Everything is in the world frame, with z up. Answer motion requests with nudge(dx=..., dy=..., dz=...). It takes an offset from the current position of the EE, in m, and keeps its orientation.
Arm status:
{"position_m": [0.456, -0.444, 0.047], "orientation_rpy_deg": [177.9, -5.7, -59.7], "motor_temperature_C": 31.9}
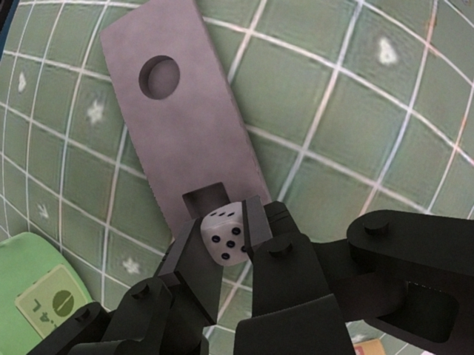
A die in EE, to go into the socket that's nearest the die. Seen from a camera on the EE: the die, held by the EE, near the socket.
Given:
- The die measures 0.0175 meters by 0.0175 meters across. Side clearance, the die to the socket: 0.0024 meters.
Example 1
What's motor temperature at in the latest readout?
31.9 C
